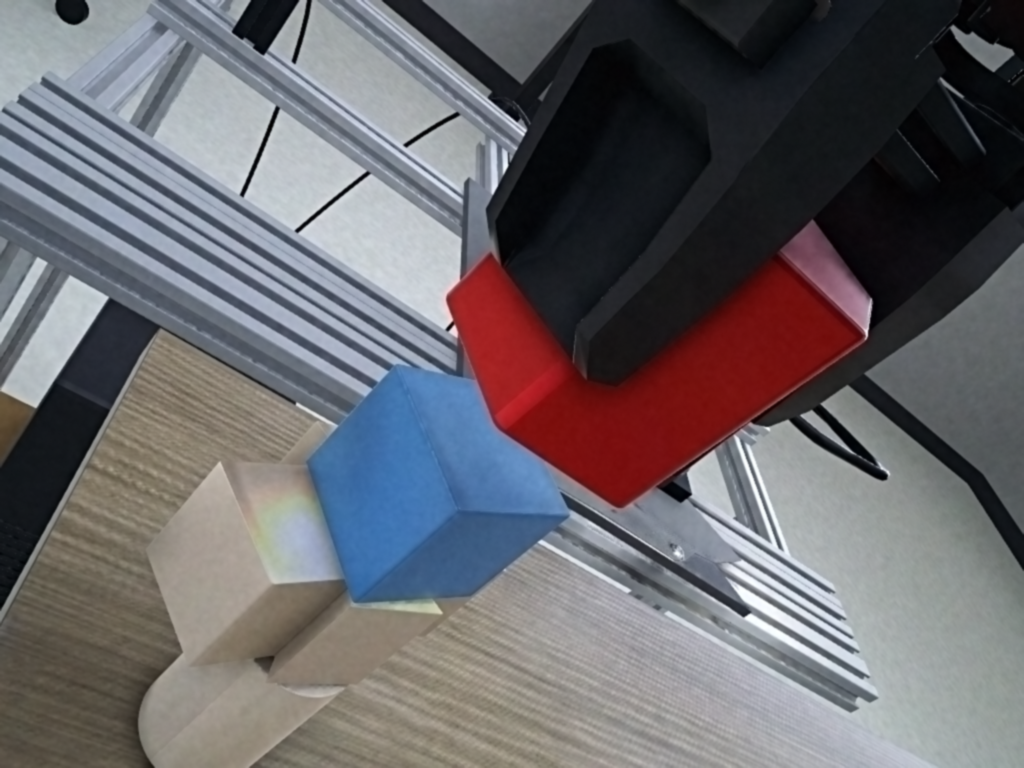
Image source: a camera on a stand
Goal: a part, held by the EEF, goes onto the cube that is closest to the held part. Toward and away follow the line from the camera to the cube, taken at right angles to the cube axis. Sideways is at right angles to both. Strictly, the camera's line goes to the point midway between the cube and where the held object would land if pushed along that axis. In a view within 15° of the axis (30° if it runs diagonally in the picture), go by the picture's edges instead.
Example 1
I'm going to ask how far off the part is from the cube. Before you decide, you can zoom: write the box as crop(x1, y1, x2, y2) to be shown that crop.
crop(180, 170, 650, 640)
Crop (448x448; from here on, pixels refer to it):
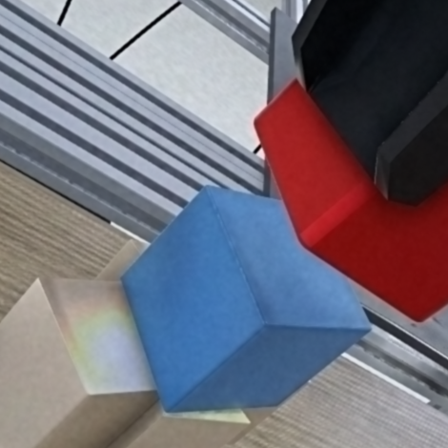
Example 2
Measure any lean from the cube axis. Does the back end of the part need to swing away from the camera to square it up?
Yes
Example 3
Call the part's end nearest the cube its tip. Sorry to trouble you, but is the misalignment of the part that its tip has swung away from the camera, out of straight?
Yes
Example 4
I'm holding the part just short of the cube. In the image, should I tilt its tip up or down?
Down
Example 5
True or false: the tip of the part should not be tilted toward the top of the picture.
True
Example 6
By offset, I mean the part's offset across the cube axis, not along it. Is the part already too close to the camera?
Yes
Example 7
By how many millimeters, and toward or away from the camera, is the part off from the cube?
12.7 mm toward the camera.
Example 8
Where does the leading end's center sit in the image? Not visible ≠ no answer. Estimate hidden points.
(359, 202)
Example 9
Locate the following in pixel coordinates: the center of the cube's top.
(292, 257)
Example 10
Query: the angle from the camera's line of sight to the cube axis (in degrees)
59
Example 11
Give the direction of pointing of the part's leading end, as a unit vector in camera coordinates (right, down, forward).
[-0.66, 0.57, 0.48]
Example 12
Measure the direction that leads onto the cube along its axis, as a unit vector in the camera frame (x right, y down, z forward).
[-0.64, 0.62, 0.45]
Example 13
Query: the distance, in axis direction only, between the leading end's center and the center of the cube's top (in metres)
0.0237
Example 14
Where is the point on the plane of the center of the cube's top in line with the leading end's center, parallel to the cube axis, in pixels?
(267, 286)
